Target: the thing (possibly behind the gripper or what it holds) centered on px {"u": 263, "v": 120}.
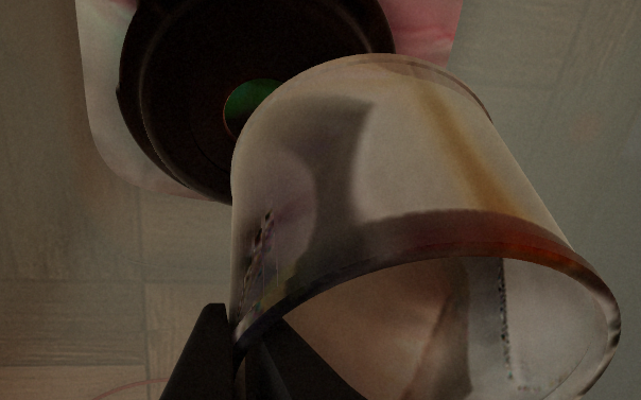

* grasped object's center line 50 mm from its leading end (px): [413, 359]
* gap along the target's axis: 26 mm
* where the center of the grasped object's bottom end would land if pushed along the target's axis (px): [345, 128]
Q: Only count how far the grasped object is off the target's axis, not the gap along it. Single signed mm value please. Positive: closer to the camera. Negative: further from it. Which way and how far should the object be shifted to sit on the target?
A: 8
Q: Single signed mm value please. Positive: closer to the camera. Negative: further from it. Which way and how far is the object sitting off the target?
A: -8
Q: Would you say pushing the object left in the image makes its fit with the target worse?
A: No
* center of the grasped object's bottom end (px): [364, 176]
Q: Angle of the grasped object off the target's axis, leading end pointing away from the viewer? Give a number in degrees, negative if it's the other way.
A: -6
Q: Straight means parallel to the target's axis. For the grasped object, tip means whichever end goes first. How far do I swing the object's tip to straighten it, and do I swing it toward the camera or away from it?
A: 6°, away from the camera
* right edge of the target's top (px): [348, 99]
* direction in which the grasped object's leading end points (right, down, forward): [-0.10, -0.63, 0.77]
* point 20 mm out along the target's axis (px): [267, 155]
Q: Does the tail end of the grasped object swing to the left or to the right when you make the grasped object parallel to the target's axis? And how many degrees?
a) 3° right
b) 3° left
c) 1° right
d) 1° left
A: a
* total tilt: 7°
